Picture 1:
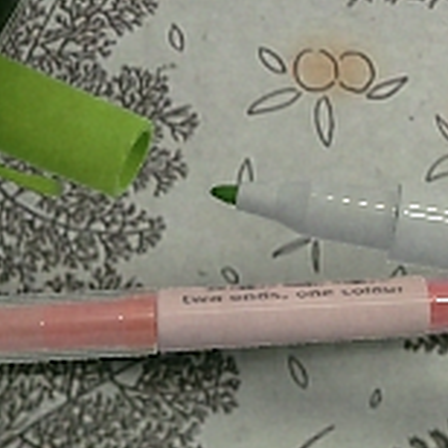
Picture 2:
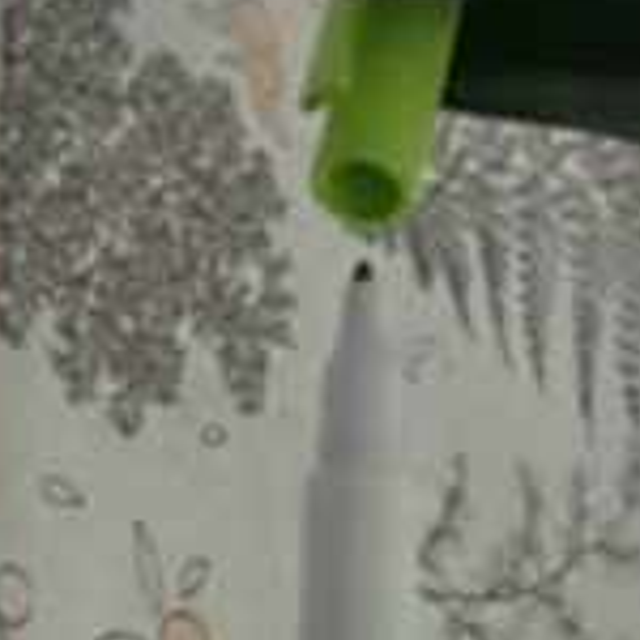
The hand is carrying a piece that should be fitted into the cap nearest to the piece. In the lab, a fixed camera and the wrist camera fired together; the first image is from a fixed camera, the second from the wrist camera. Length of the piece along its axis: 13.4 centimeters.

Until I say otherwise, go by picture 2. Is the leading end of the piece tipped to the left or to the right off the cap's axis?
left
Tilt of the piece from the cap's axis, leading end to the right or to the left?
left
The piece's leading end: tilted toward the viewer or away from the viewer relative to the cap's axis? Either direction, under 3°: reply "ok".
toward
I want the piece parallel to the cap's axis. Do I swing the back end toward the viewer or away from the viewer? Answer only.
toward
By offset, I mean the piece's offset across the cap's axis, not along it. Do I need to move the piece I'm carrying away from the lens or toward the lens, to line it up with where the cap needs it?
I need to move it away from the lens.
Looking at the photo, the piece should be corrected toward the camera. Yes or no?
No
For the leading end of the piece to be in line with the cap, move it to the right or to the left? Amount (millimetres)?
left, 2 mm
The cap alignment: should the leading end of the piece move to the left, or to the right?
left
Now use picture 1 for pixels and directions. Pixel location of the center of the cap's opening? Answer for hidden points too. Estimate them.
(133, 159)
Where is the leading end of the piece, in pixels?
(210, 190)
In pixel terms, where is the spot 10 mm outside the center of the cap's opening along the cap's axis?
(204, 190)
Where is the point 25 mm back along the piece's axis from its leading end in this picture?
(403, 223)
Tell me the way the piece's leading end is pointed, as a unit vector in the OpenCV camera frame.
[-0.98, -0.17, -0.06]
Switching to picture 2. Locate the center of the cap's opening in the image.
(361, 190)
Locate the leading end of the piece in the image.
(363, 258)
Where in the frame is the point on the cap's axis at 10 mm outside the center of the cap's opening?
(342, 263)
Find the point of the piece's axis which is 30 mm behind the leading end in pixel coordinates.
(358, 560)
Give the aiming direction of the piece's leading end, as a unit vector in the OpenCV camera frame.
[0.04, -0.71, 0.70]
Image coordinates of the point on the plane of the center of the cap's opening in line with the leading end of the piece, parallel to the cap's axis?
(383, 176)
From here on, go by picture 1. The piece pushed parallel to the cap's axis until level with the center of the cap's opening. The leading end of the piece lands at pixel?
(128, 155)
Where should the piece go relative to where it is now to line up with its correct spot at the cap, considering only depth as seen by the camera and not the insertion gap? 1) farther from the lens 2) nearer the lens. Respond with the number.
1
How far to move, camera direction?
3 mm away from the camera.
